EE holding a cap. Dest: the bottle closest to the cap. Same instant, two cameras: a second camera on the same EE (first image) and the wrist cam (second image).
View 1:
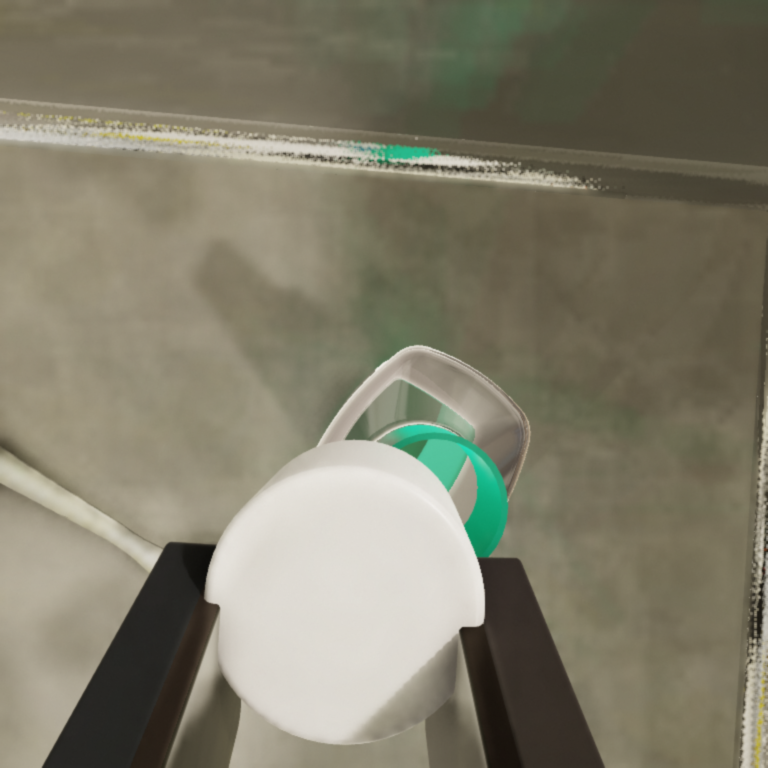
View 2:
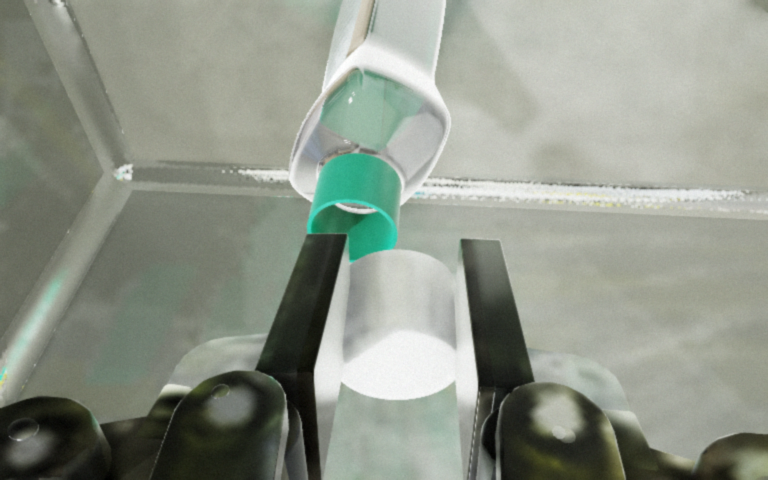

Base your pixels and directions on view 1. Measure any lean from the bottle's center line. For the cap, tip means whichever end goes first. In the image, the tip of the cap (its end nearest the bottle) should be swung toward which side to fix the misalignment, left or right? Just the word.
left

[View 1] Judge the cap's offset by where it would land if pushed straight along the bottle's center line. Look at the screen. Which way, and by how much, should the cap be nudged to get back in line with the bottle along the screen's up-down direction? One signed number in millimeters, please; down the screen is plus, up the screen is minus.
-1.0 mm

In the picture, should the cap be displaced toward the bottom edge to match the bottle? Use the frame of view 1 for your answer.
No

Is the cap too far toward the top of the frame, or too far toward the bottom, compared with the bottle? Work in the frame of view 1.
Too far toward the bottom

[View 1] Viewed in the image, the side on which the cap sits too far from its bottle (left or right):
Left

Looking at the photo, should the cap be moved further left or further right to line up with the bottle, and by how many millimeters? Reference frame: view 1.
Further right, 11.0 mm

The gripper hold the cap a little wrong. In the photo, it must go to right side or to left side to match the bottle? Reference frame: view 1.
Right side
